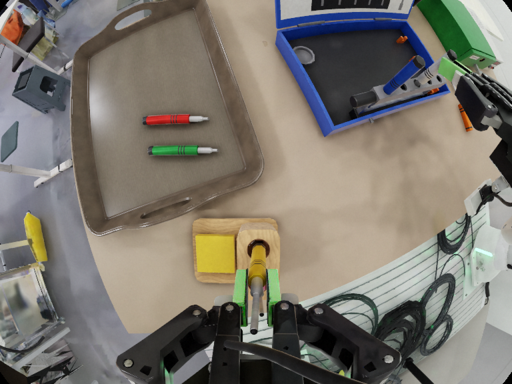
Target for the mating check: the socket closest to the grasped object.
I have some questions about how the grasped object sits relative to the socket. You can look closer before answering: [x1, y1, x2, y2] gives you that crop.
[210, 180, 310, 280]
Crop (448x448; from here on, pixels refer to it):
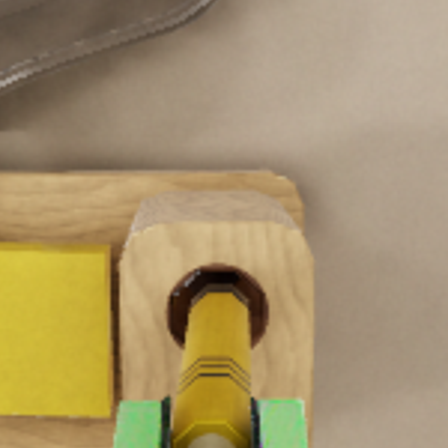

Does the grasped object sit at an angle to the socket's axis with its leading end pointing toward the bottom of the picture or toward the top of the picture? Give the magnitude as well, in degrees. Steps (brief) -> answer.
Leading end at (220, 309)
50 mm back along its center line: (214, 394)
If it were straight, that would be at (230, 375)
The difference has a component of 19.8 px toward the bottom of the picture
At about 5.12 px/mm, that's 19.8 / 5.12 = 3.9 mm
Its back end leans asin(3.9 / 50) = 4° that way, so its leading end points toward the top of the picture
Answer: 4 deg up

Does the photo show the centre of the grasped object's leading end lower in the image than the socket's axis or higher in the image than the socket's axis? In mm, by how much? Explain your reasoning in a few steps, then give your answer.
Leading end at (220, 309), socket at (217, 313)
Gap along the axis ≈ 3.5 mm
Pushed straight in, it lands at (219, 305)
Its miss has a component of 7.8 px toward the top of the picture
Scale that way ≈ 4.08 px/mm
Offset = 7.8 / 4.08 = 1.9 mm
Answer: 1.9 mm higher

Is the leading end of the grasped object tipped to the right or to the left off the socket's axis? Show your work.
Leading end at (220, 309)
50 mm back along its center line: (214, 394)
If it were straight, that would be at (230, 375)
The difference has a component of 15.4 px to the left
At about 5.5 px/mm, that's 15.4 / 5.5 = 2.8 mm
Its back end leans asin(2.8 / 50) = 3° that way, so its leading end points to the right
Answer: right

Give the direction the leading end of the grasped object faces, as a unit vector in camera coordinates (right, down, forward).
[0.03, -0.06, 1.00]

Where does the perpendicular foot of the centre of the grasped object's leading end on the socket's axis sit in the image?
(218, 317)

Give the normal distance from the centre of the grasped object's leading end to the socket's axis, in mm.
2.0
